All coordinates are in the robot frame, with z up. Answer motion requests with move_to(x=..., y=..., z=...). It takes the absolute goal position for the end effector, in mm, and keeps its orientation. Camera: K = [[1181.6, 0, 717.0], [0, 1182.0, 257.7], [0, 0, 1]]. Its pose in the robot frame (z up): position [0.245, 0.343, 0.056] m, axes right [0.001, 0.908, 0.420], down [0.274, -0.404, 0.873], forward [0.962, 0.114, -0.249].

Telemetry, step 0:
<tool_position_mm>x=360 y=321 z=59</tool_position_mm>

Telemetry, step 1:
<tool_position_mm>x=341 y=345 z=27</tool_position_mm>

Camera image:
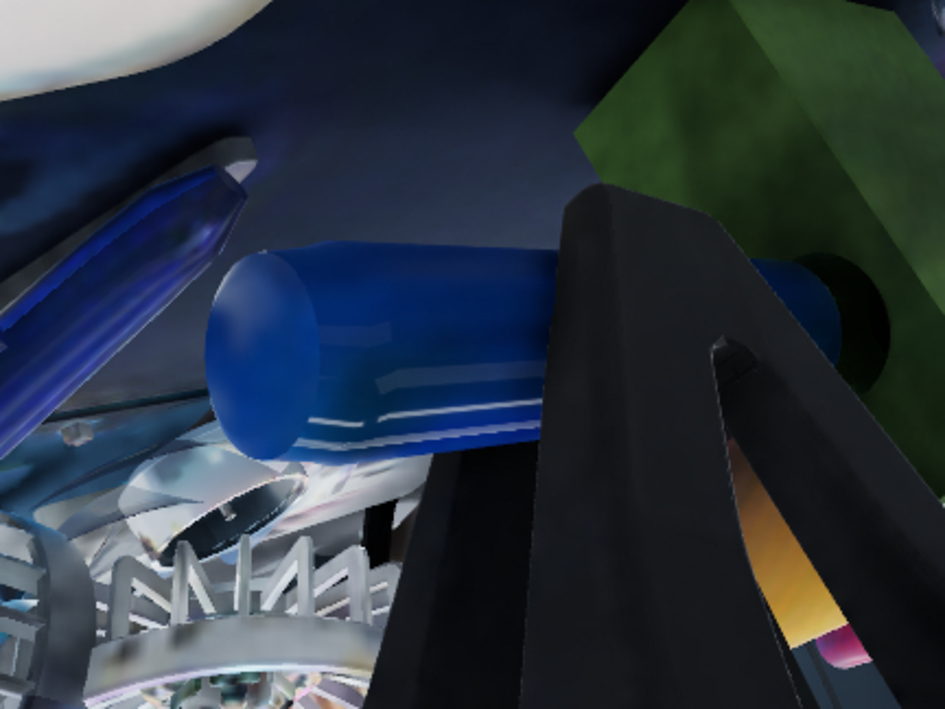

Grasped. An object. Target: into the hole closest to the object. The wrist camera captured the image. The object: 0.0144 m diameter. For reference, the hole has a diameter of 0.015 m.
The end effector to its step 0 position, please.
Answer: move_to(x=360, y=321, z=59)

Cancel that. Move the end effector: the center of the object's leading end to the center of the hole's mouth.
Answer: move_to(x=340, y=348, z=28)
